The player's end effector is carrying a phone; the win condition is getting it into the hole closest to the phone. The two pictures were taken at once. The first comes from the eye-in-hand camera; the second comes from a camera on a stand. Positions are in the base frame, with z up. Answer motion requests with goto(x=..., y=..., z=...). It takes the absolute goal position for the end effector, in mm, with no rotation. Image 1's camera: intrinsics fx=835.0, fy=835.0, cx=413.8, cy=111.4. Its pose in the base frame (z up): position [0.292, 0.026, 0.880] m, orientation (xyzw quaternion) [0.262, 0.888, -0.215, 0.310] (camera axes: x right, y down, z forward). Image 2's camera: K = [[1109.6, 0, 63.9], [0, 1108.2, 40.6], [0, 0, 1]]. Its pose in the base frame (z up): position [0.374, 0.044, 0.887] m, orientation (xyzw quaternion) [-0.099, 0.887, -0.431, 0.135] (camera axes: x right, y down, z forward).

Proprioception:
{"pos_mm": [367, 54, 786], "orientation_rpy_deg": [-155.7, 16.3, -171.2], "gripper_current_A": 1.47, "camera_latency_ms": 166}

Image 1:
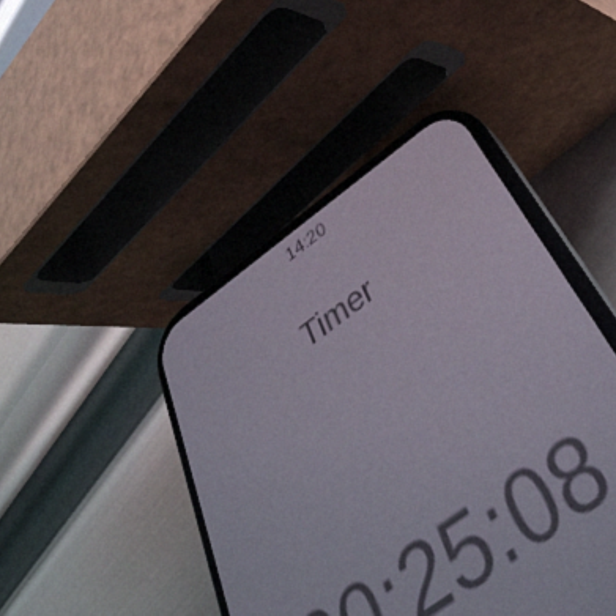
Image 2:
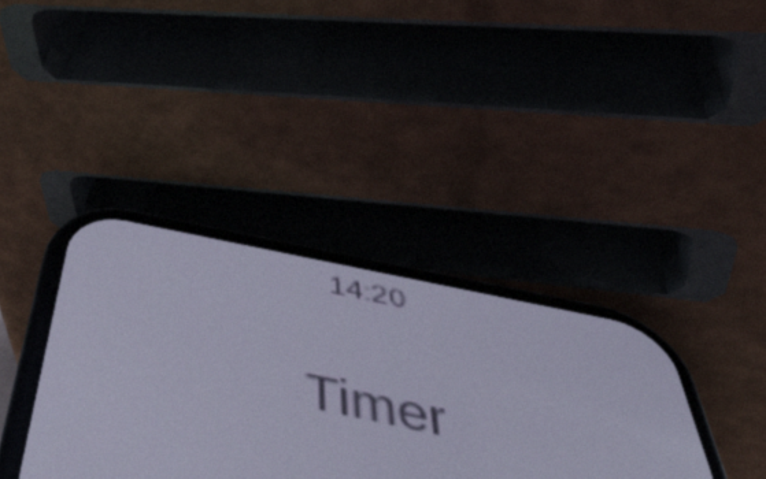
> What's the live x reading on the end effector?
367

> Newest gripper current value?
1.47 A

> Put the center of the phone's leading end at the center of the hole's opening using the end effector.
goto(x=368, y=46, z=785)
